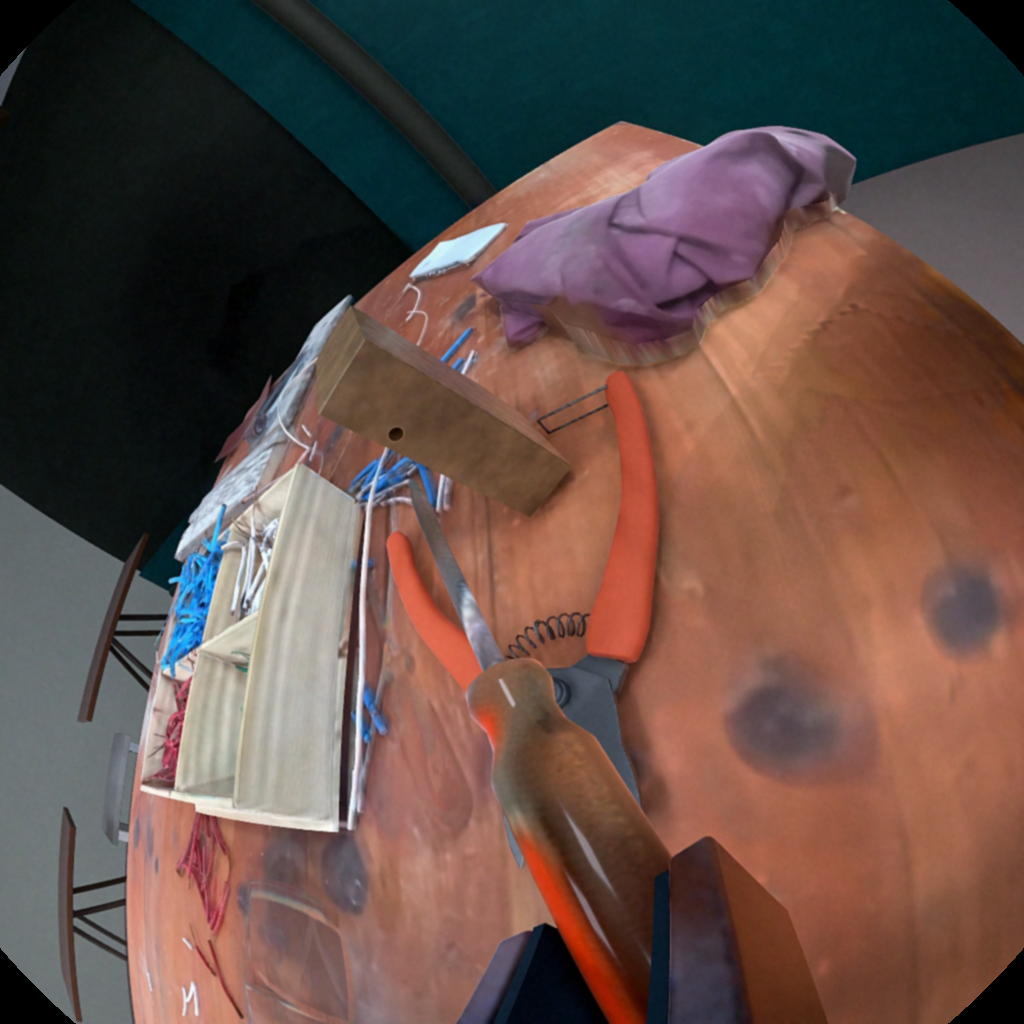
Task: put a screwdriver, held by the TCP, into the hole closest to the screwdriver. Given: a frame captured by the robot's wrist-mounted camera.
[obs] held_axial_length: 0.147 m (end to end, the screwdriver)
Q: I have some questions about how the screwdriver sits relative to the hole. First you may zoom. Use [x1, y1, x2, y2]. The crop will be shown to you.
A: [320, 400, 490, 570]
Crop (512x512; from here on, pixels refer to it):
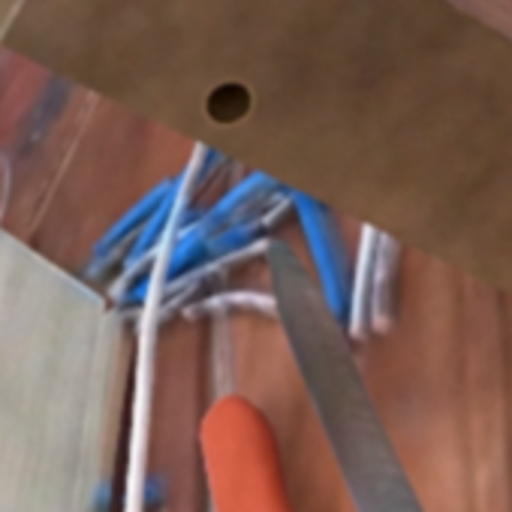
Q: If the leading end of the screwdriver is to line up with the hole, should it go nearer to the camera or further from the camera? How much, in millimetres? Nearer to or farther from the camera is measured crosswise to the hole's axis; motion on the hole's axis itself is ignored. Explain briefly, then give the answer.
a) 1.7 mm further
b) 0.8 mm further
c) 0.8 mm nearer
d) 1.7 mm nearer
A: Leading end at (278, 251), hole at (228, 103)
Gap along the axis ≈ 34.2 mm
Pushed straight in, it lands at (216, 93)
Its miss has a component of 13.6 px nearer to the camera
Scale that way ≈ 7.91 px/mm
Offset = 13.6 / 7.91 = 1.7 mm
=> a
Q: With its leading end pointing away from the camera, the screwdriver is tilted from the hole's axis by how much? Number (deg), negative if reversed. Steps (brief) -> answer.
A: If it were straight, the screwdriver would be seen about 34° from end-on
It's seen about 33° from end-on
Its rear end leans 34 - 33 = 1° nearer to the camera, so its leading end points further from the camera
=> 1
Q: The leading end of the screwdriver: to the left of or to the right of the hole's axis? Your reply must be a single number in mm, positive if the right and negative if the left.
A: -0.9
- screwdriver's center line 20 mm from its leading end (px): (333, 377)
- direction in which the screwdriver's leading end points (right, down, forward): [-0.39, -0.55, 0.74]
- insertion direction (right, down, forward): [-0.38, -0.56, 0.73]
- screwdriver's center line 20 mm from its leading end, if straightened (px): (332, 381)
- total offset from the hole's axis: 2.0 mm
